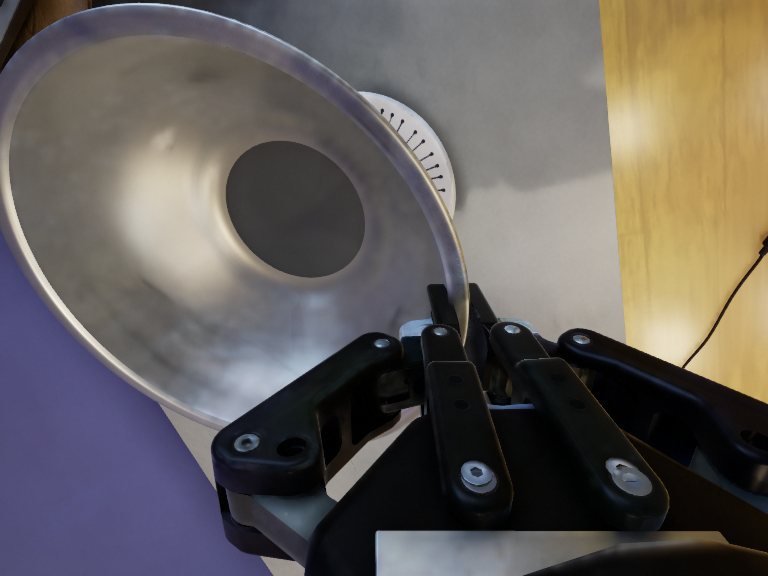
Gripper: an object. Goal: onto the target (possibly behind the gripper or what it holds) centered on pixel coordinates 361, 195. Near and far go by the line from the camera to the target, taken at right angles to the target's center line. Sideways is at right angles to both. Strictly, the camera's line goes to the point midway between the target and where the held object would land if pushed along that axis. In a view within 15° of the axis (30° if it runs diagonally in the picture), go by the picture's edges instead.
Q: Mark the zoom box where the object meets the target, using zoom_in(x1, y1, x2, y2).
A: zoom_in(100, 0, 560, 460)
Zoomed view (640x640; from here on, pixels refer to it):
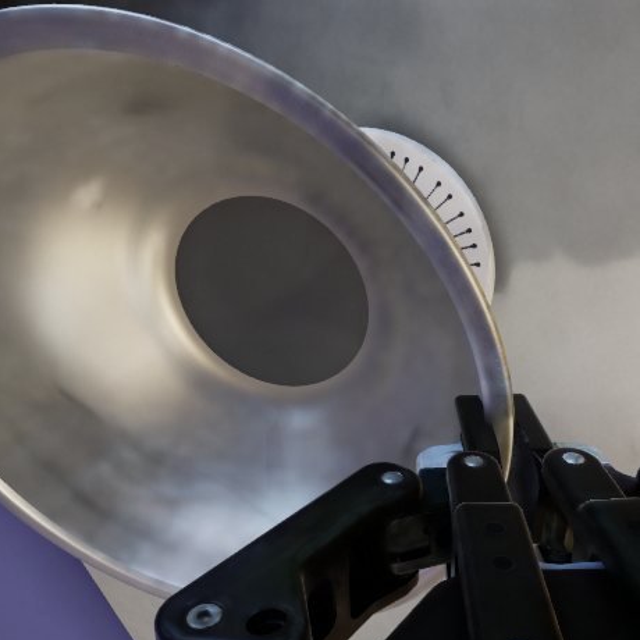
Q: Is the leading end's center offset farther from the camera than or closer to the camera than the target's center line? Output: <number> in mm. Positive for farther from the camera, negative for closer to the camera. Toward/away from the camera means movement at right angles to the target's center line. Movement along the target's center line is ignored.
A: 28.5
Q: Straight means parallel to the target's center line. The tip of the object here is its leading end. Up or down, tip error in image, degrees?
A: Up 8°
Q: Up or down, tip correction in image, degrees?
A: Down 8°
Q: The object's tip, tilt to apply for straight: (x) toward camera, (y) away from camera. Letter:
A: x
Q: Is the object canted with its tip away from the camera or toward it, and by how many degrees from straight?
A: Tip away from the camera, 4°
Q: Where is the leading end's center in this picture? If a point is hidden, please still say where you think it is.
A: x=271, y=299
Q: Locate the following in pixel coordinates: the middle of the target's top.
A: x=363, y=271
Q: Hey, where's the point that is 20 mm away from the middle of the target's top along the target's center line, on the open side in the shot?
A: x=341, y=287
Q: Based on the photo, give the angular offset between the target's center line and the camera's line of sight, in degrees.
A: 30°
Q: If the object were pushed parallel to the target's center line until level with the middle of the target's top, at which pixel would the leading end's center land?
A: x=299, y=281
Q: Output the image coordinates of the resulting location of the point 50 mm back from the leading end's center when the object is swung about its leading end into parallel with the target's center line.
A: x=189, y=352
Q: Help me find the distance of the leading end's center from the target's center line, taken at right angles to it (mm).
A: 30.8 mm
